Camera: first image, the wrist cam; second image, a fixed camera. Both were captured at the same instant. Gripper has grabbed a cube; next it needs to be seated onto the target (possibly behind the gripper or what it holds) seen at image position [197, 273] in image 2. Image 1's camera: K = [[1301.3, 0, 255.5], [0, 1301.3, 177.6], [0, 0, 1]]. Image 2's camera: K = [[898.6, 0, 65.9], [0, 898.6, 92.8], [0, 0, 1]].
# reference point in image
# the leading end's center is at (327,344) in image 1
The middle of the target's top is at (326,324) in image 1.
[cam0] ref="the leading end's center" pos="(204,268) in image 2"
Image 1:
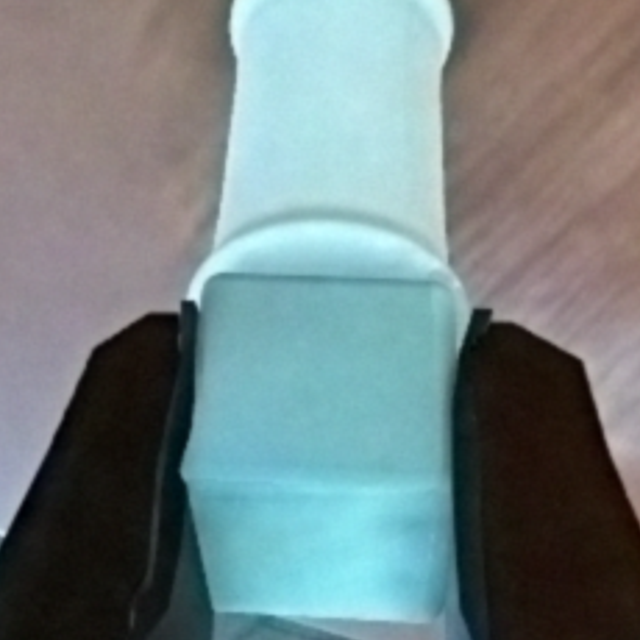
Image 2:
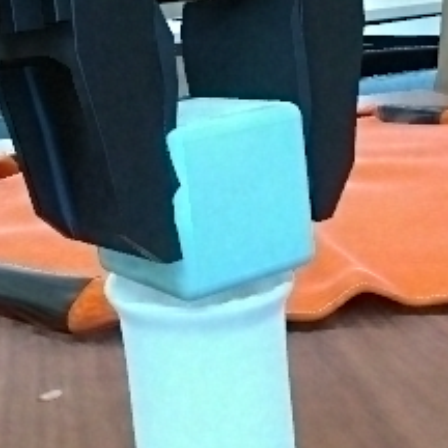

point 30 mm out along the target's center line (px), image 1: (313,595)
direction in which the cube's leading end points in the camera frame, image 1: [0.07, -0.72, 0.69]
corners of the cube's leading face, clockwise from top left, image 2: (95,271), (218,237), (321,265), (186,308)
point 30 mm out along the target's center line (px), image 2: (178,84)
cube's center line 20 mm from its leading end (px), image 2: (190,141)
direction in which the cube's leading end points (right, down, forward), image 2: [0.12, 0.99, 0.10]
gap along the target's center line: 1.2 mm
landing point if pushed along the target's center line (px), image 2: (205,276)
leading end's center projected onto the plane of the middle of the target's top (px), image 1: (327,334)

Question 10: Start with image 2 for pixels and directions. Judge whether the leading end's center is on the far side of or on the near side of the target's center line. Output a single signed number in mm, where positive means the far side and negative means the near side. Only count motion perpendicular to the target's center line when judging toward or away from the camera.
-1.5

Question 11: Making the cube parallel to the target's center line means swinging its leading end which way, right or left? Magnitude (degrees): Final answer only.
0°

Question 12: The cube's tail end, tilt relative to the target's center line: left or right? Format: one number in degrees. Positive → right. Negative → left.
0

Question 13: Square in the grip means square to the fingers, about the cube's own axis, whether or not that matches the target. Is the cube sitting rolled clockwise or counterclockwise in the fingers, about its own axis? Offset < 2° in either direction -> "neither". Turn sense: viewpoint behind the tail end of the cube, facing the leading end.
clockwise

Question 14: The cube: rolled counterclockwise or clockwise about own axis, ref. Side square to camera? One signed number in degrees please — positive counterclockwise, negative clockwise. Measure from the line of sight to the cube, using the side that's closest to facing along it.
35
